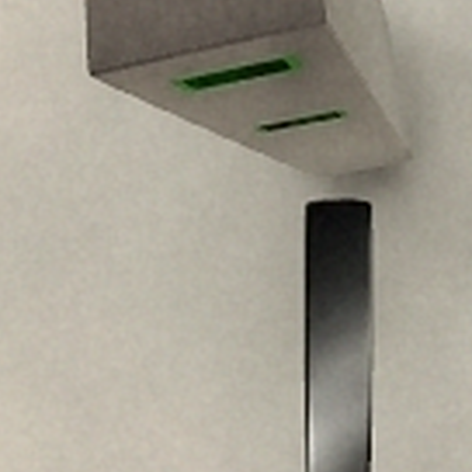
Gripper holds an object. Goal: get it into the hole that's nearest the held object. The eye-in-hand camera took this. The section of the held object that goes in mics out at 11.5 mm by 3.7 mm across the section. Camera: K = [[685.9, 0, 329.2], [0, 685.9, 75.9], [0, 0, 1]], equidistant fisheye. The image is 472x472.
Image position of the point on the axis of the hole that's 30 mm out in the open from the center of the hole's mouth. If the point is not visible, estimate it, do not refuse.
(329, 302)
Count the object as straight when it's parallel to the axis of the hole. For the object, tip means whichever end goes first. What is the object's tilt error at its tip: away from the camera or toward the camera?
The tip is off by 11.7° toward the camera.
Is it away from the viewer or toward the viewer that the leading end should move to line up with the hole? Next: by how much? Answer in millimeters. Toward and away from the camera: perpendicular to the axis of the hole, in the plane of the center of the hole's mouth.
Unclear from this view: probably between 11.0 mm toward and 1.0 mm away. I'd look again from closer, or from another side.
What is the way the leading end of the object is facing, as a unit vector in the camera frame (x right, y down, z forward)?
[0.01, -1.00, 0.06]
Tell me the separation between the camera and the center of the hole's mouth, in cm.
11.4 cm
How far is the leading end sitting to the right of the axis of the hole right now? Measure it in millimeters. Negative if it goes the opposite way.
4.0
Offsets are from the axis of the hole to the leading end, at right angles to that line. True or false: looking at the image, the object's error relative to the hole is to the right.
True
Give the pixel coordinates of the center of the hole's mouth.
(301, 121)
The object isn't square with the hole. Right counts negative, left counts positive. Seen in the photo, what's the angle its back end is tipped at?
9.2°
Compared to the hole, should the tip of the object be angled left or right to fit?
Left.
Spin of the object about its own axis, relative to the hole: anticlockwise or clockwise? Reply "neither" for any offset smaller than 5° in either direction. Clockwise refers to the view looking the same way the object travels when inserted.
clockwise
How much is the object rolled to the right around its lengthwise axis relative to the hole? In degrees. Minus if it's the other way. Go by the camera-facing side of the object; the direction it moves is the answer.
20.9
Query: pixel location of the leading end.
(338, 200)
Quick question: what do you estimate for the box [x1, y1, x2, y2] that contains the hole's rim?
[260, 111, 341, 131]
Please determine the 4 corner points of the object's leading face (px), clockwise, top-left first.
(303, 199), (368, 198), (373, 200), (306, 201)
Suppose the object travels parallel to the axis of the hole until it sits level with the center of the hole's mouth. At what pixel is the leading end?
(325, 120)
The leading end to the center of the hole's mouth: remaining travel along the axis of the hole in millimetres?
13.6 mm
